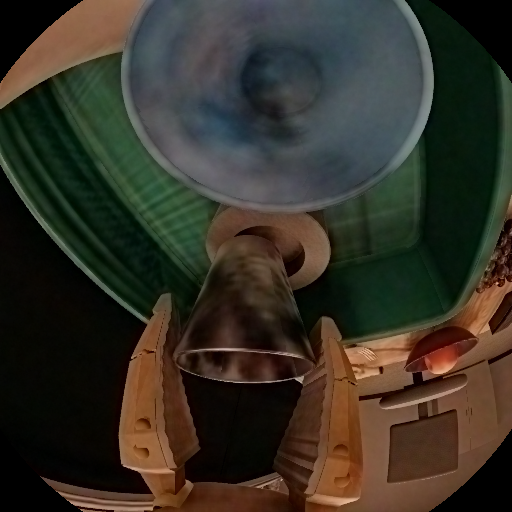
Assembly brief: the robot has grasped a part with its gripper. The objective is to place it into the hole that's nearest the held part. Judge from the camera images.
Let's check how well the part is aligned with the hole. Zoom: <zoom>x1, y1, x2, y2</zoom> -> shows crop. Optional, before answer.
<zoom>150, 200, 370, 420</zoom>
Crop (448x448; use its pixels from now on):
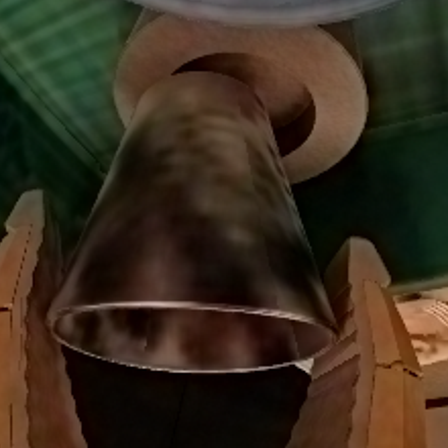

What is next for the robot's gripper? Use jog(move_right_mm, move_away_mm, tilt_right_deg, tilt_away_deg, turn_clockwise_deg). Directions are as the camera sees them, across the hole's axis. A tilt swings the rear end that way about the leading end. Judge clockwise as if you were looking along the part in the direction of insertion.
jog(12.0, -0.2, -7, 0, 0)
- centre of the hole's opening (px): (237, 115)
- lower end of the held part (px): (200, 117)
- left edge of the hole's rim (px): (160, 100)
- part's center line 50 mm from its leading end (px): (194, 252)
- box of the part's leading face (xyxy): [136, 68, 265, 157]
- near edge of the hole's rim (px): (251, 54)
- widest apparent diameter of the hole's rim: 156 px
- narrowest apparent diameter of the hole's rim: 110 px
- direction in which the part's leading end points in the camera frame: [0.01, -0.72, 0.69]
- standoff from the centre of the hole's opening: 4.3 mm
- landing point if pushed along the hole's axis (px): (203, 108)
